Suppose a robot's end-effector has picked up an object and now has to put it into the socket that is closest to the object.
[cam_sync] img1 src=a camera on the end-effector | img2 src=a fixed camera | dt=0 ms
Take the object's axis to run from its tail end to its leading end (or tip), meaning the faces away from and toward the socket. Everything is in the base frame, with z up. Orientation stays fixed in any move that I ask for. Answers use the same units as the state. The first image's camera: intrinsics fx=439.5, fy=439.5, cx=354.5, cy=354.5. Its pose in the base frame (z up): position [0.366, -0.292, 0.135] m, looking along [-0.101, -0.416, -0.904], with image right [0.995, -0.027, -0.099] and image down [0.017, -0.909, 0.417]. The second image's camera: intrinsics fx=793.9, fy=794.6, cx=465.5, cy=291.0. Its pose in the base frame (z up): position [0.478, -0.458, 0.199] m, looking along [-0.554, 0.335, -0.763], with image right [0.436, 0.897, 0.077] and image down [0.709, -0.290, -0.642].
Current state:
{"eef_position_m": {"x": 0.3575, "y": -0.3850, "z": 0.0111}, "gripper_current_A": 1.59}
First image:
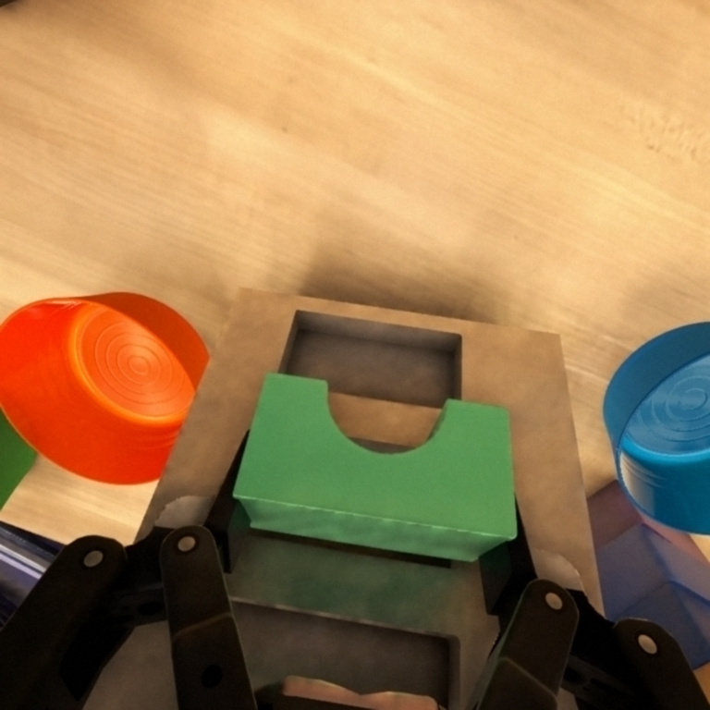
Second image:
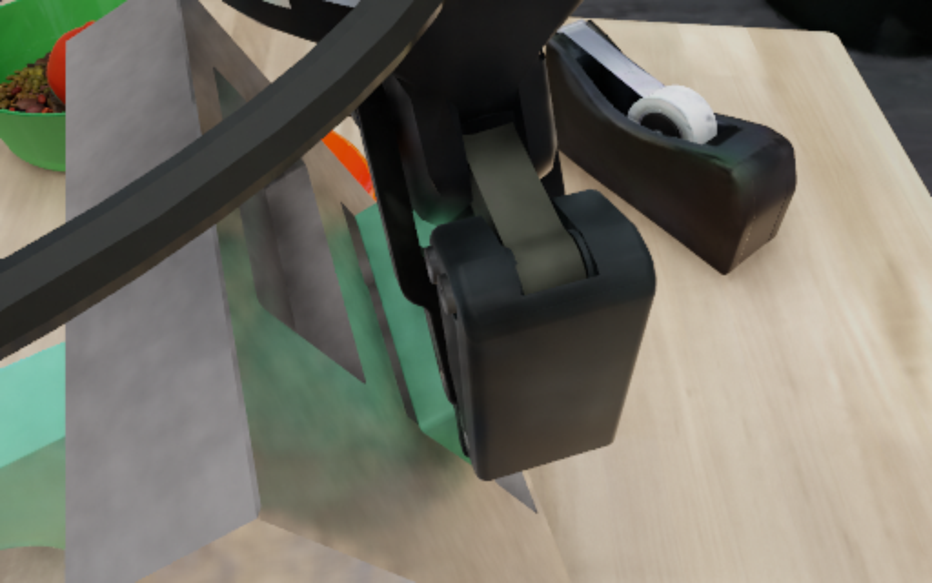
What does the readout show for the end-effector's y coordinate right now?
-0.3850 m
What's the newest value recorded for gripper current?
1.59 A
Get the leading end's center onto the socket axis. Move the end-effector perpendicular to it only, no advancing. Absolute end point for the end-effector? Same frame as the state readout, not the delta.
{"x": 0.3523, "y": -0.3849, "z": 0.0122}
